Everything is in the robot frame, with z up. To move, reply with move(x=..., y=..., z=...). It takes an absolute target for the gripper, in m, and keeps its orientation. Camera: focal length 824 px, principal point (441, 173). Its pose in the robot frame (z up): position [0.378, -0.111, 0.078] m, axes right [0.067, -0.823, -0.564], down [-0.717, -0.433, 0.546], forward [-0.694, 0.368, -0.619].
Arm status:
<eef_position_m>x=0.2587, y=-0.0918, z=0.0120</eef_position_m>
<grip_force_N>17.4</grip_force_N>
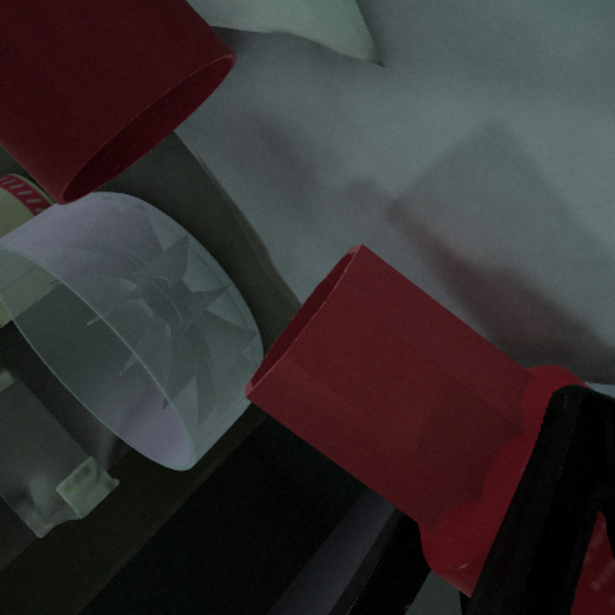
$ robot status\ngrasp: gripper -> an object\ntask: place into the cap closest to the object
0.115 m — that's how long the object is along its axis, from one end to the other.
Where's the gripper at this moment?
x=0.2587, y=-0.0918, z=0.0120
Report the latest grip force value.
17.4 N
